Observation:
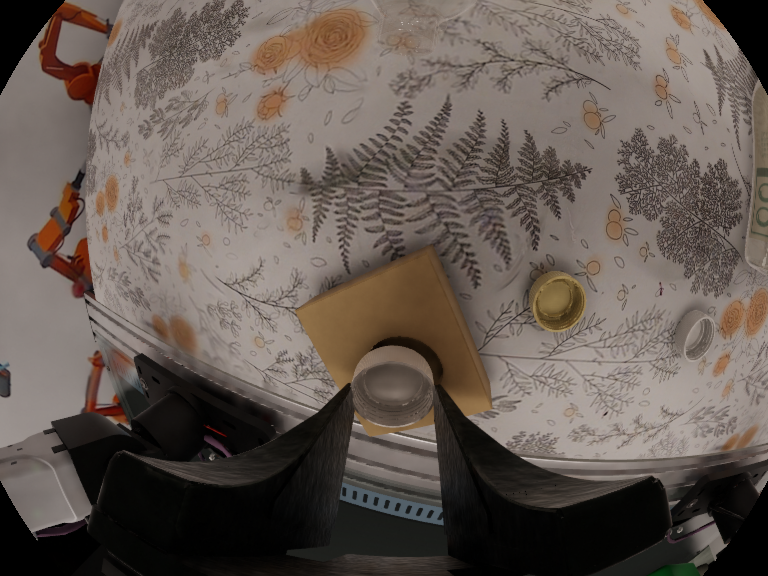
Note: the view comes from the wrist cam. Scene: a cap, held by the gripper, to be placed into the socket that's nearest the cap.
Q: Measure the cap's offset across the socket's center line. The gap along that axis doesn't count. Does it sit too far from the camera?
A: Yes.
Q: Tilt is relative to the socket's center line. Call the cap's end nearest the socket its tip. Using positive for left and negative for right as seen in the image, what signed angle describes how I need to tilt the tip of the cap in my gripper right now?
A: -11°
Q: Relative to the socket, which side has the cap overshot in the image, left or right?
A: Left
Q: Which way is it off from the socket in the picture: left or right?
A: Left
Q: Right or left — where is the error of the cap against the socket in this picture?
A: Left
